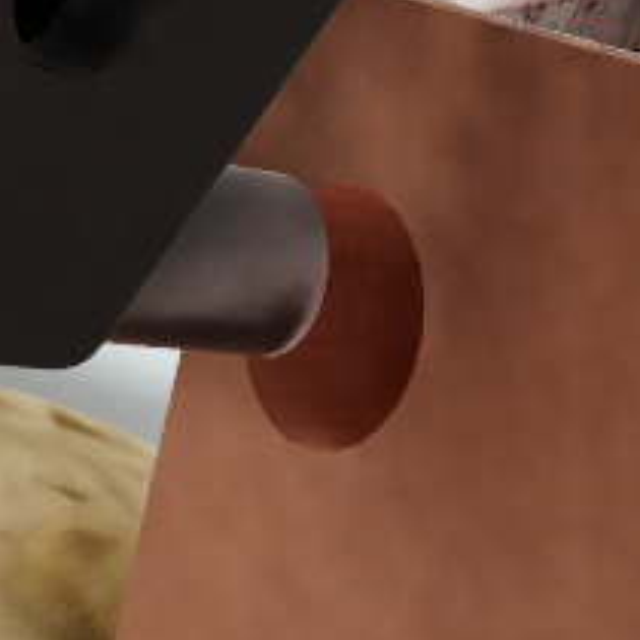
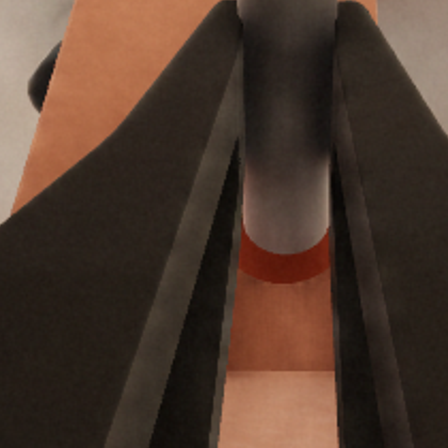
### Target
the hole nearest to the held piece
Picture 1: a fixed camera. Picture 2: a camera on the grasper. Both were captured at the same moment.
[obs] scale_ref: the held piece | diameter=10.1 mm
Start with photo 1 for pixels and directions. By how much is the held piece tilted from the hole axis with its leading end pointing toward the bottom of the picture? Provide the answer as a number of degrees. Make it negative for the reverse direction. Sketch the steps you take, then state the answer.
Leading end at (290, 268)
10 mm back along its center line: (142, 250)
If it were straight, that would be at (145, 245)
The difference has a component of 4.9 px toward the bottom of the picture
At about 19.04 px/mm, that's 4.9 / 19.04 = 0.3 mm
Its tail end leans asin(0.3 / 10) = 2° that way, so its leading end points toward the top of the picture
Final answer: -2
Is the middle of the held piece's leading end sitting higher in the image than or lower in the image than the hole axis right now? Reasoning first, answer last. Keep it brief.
Leading end at (290, 268), hole at (331, 318)
Gap along the axis ≈ 3.5 mm
Pushed straight in, it lands at (337, 275)
Its miss has a component of 43.2 px toward the top of the picture
Scale that way ≈ 17.67 px/mm
Offset = 43.2 / 17.67 = 2.4 mm
Final answer: Higher
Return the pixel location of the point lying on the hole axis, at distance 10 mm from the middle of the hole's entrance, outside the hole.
(191, 298)
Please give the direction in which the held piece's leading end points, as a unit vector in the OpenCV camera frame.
[0.67, -0.02, 0.74]
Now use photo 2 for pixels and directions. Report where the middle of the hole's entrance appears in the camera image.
(284, 228)
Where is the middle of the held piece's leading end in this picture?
(286, 226)
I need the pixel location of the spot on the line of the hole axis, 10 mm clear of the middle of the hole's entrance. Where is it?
(283, 173)
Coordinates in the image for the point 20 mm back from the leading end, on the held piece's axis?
(287, 104)
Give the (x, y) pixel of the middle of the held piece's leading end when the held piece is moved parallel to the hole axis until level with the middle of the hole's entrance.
(286, 245)
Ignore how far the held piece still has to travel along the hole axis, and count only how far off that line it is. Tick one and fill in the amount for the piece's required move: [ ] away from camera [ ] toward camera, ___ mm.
Away from camera, 2.4 mm
